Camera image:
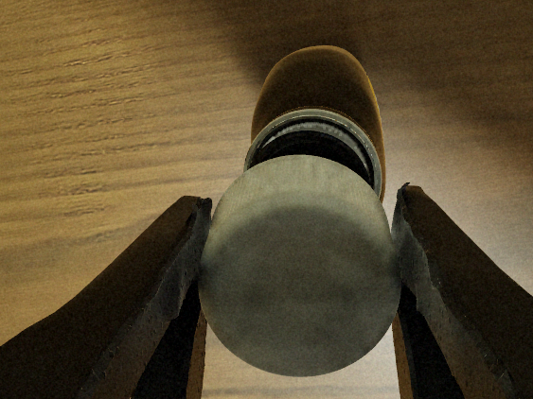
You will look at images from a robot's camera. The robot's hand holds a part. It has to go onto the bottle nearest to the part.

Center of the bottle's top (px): [306, 194]
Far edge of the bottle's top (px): [290, 253]
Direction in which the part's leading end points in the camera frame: [0.01, -0.21, 0.98]
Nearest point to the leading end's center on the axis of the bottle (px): [299, 218]
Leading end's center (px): [299, 239]
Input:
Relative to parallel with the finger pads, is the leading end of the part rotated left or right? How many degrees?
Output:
0°
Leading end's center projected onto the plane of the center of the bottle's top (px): [306, 213]
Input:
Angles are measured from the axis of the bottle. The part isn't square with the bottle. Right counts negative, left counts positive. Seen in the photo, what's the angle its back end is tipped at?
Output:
-7°
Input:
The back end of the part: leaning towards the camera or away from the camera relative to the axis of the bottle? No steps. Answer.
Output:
Away
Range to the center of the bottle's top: 11.1 cm
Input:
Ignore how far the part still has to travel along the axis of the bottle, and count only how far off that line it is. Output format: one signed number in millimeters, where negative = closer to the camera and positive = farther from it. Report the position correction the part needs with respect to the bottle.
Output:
-4
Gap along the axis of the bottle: 15 mm
